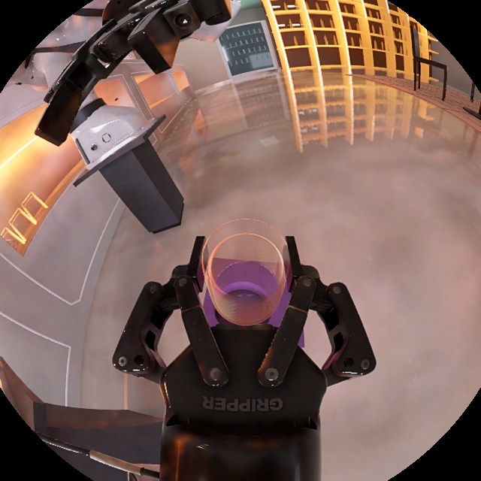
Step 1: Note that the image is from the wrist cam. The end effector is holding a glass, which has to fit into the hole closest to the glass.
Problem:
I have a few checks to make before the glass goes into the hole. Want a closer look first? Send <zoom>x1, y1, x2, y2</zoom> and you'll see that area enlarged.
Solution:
<zoom>110, 190, 310, 390</zoom>
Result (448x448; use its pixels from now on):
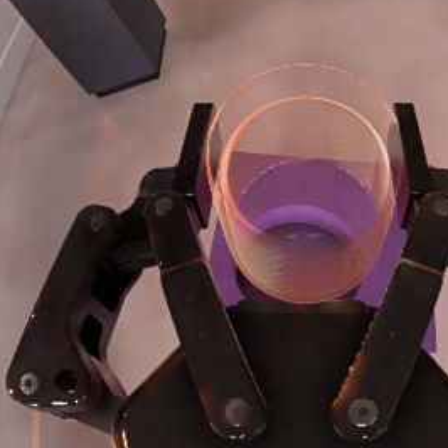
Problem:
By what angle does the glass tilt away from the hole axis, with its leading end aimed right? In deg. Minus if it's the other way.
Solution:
2
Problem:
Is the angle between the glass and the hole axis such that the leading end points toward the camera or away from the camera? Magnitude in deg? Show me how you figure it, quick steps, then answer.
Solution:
Leading end at [305, 226]
50 mm back along its center line: [305, 191]
If it were straight, that would be at [312, 167]
The difference has a component of 23.4 px toward the camera
At about 2.06 px/mm, that's 23.4 / 2.06 = 11.4 mm
Its tail end leans asin(11.4 / 50) = 13° that way, so its leading end points away from the camera
Answer: Away, 13°
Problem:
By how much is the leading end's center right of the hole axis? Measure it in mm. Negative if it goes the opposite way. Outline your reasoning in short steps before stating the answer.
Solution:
Leading end at [305, 226], hole at [299, 260]
Gap along the axis ≈ 51.5 mm
Pushed straight in, it lands at [300, 266]
Its miss has a component of 2.4 px right
Scale that way ≈ 1.67 px/mm
Offset = 2.4 / 1.67 = 1.4 mm
Answer: 1.4
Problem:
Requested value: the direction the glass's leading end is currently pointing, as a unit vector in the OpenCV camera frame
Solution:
[0.03, 0.51, 0.86]
